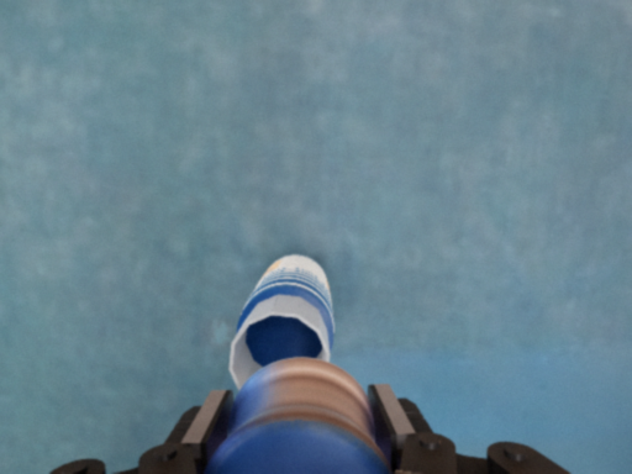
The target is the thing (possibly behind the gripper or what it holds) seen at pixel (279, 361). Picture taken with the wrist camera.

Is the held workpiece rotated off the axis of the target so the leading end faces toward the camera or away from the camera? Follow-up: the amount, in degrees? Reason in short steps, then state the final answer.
If it were straight, the held workpiece would be seen about 27° from end-on
It's seen about 32° from end-on
Its tail end leans 32 - 27 = 5° away from the camera, so its leading end points toward the camera
Answer: Toward, 5°
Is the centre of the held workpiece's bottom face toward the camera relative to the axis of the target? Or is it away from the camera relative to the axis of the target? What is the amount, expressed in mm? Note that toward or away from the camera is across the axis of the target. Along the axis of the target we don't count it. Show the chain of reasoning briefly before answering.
Leading end at (301, 425), target at (279, 361)
Gap along the axis ≈ 33.0 mm
Pushed straight on, it lands at (303, 384)
Its miss has a component of 19.9 px away from the camera
Scale that way ≈ 2.44 px/mm
Offset = 19.9 / 2.44 = 8.2 mm
Answer: Away, 8.2 mm
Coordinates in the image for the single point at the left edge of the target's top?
(228, 355)
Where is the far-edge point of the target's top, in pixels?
(273, 410)
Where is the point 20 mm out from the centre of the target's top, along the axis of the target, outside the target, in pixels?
(275, 381)
